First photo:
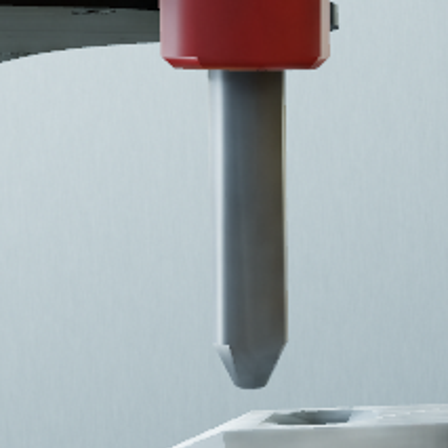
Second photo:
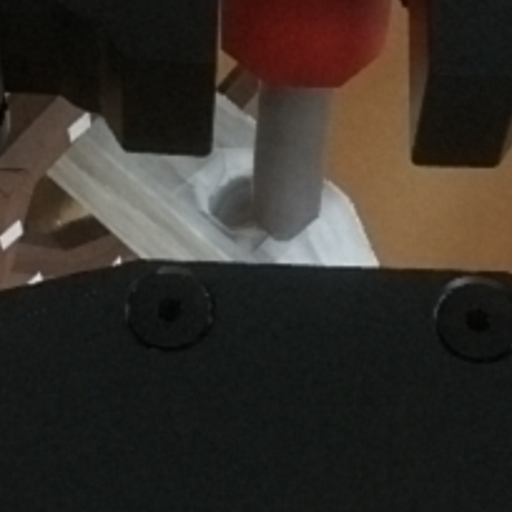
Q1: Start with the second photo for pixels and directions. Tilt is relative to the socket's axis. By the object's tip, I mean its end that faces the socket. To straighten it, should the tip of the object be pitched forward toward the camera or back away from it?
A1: The tip should be pitched back away from the camera.
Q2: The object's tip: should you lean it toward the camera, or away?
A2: away
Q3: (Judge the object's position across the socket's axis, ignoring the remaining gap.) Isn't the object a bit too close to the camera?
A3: Yes
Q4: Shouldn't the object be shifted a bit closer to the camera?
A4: No
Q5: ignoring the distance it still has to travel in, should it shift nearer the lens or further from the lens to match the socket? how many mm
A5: further from the lens, 5.4 mm
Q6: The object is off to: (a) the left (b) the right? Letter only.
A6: b
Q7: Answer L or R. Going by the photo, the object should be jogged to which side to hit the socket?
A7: L
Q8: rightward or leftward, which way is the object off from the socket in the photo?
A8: rightward
